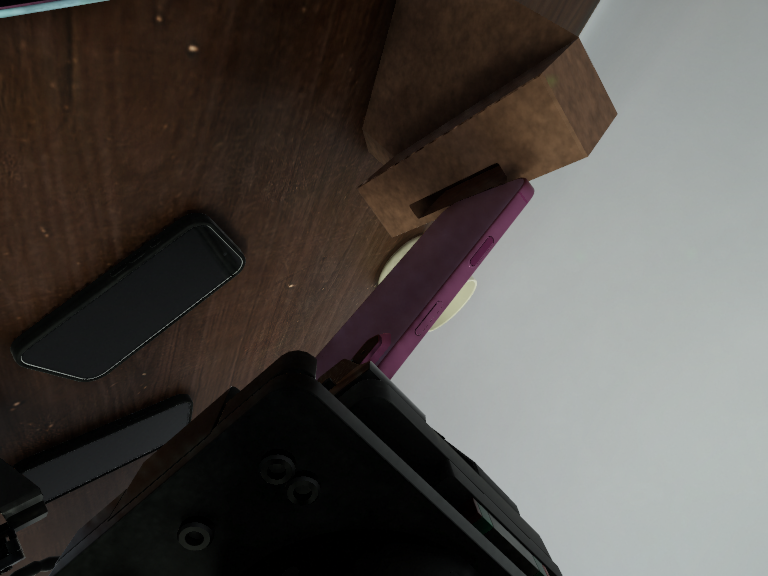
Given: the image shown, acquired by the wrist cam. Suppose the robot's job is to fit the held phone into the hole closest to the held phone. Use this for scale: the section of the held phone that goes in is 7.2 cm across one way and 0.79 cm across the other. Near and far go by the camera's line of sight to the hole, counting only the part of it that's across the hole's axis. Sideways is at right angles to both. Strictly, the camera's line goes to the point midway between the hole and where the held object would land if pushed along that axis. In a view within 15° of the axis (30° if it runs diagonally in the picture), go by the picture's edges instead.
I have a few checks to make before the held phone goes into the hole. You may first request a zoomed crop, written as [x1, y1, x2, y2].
[260, 40, 690, 470]
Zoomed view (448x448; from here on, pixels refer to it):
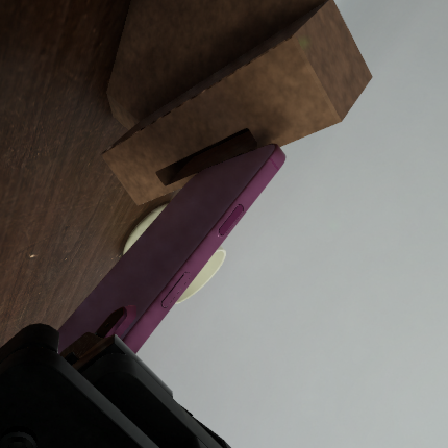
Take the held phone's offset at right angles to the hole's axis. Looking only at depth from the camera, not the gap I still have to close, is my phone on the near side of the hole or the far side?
It's on the near side.
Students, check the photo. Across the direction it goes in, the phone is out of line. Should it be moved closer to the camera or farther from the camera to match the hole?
Farther
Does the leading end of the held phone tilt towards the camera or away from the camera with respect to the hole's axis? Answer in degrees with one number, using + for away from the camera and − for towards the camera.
-12
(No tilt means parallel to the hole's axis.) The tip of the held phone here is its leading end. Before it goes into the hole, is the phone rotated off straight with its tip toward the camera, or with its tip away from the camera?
It's rotated with its tip toward the camera.
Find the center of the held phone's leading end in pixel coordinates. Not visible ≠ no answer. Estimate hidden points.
[240, 161]
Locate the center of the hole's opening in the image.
[201, 160]
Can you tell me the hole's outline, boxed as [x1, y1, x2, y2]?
[154, 127, 259, 186]
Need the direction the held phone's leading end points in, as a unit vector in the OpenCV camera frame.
[0.61, -0.71, 0.36]
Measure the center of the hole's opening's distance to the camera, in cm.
28.2 cm
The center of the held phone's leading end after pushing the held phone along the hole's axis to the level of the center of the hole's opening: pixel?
[245, 155]
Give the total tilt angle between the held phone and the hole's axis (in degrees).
12°
